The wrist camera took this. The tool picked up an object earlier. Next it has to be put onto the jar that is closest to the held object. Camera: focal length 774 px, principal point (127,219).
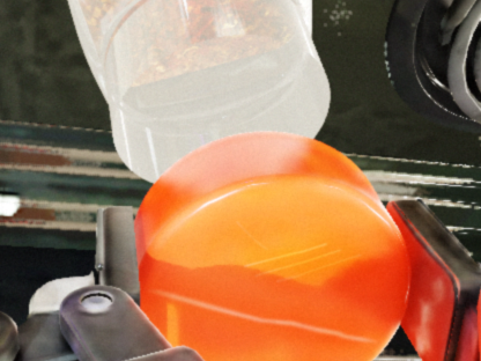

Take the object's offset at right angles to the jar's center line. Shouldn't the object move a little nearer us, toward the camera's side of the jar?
Yes

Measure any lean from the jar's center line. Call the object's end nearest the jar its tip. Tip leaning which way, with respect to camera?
Away from the camera.
